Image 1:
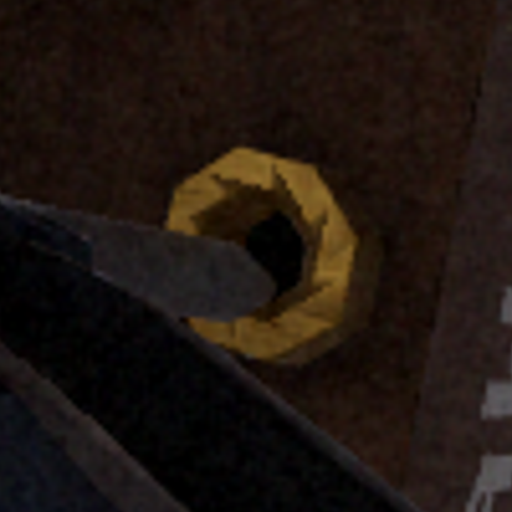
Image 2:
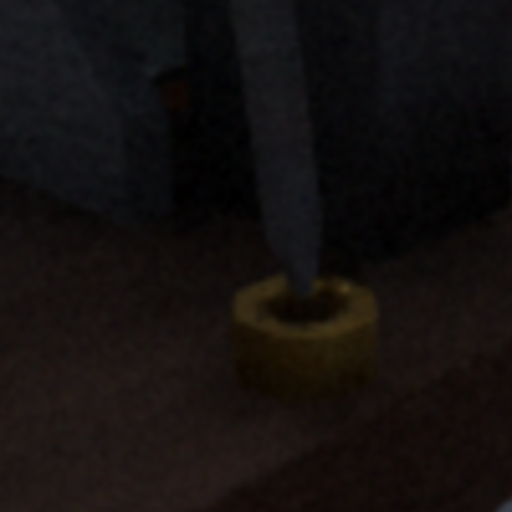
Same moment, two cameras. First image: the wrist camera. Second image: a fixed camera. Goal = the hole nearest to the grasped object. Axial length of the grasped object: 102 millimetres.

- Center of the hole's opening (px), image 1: (255, 252)
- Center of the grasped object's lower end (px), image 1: (264, 288)
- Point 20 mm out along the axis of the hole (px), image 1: (171, 237)
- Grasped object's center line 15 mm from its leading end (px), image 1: (174, 272)
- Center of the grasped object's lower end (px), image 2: (303, 294)
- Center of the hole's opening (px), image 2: (304, 303)
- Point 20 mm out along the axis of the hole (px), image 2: (301, 126)
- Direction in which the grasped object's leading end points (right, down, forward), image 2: [0.11, 0.90, 0.43]
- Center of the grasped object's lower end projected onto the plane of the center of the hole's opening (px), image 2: (303, 316)
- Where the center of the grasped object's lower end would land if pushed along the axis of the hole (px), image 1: (274, 289)
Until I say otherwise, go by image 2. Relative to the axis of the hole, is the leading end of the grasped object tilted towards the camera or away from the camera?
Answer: Towards
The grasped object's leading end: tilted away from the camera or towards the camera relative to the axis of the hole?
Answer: Towards
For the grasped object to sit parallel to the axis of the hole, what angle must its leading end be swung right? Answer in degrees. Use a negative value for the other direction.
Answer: -6.6
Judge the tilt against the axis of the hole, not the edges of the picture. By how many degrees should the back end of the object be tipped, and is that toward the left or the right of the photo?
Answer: 6.6°, toward the right.
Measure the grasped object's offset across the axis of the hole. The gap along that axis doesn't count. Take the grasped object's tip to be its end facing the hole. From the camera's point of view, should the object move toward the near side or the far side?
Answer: Toward the far side.
